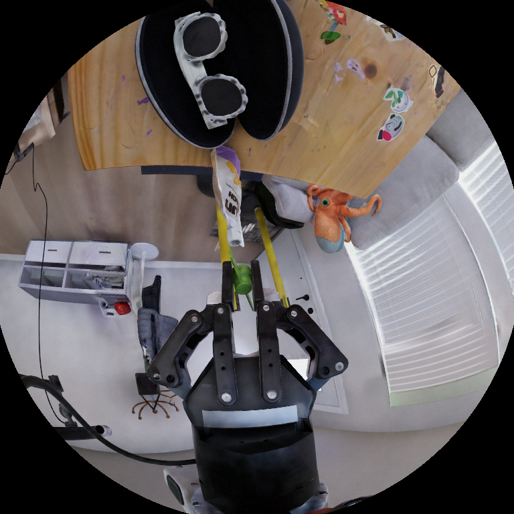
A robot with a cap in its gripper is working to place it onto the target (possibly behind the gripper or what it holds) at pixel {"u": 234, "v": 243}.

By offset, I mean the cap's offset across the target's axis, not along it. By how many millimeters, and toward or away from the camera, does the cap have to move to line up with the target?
5 mm toward the camera.

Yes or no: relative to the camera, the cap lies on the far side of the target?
Yes

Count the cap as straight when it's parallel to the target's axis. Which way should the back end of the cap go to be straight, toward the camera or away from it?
Away from the camera, by 25°.

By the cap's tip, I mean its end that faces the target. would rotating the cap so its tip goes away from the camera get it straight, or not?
no
